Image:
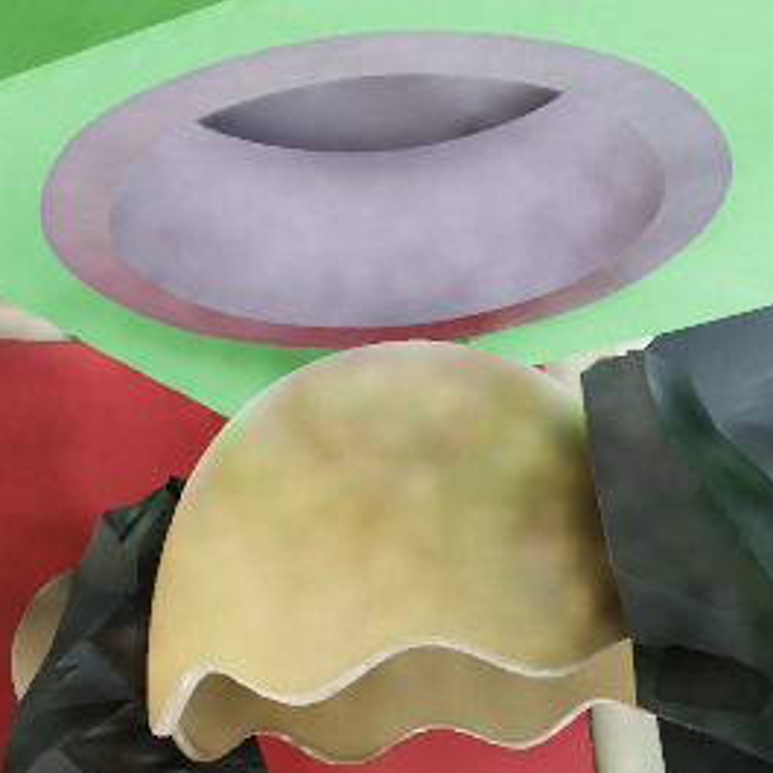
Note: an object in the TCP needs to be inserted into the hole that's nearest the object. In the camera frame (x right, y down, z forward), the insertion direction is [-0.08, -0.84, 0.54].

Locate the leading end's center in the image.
(397, 360)

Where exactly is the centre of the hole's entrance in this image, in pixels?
(388, 221)

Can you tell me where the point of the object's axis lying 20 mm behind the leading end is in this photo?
(417, 594)

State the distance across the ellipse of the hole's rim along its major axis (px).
559

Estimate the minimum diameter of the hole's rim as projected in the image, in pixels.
249

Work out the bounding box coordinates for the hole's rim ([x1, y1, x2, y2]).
[108, 73, 665, 327]

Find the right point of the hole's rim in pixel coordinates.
(663, 197)

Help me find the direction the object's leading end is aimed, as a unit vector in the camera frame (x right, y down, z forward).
[-0.08, -0.83, 0.55]

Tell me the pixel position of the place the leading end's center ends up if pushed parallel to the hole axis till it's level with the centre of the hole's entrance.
(392, 292)

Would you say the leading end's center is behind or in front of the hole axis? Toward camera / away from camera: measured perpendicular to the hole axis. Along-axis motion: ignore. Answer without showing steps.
behind

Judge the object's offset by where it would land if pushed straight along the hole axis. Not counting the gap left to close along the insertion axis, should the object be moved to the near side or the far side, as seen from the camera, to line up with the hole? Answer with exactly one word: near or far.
near

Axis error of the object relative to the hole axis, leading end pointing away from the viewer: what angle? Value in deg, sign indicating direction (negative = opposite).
1
